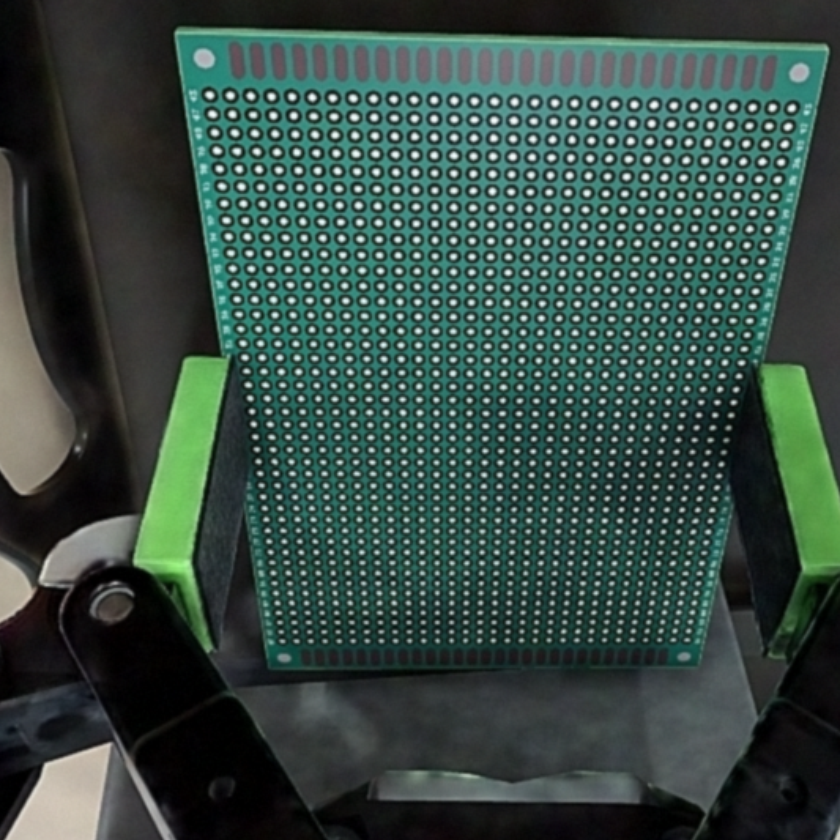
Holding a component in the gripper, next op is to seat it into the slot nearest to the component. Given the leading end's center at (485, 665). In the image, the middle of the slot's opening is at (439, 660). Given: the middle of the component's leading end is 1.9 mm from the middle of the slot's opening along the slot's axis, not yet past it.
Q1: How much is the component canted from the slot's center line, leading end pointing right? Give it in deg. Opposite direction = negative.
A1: 0

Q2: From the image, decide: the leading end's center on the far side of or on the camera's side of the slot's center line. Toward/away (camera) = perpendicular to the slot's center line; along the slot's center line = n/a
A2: camera's side

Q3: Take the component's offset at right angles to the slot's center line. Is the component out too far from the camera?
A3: No

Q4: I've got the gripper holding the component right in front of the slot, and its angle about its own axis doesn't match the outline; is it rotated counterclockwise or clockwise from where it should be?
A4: It's rotated 4° clockwise from where it should be.

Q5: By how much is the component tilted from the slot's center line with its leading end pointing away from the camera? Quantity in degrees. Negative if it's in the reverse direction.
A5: -8

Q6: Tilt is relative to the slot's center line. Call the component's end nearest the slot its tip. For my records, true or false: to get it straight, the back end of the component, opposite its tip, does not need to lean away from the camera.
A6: True
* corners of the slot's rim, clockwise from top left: (212, 660), (655, 633), (660, 659), (209, 689)
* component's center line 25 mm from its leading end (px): (488, 573)
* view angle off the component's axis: 38°
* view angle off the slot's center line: 31°
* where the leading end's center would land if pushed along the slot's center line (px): (485, 670)
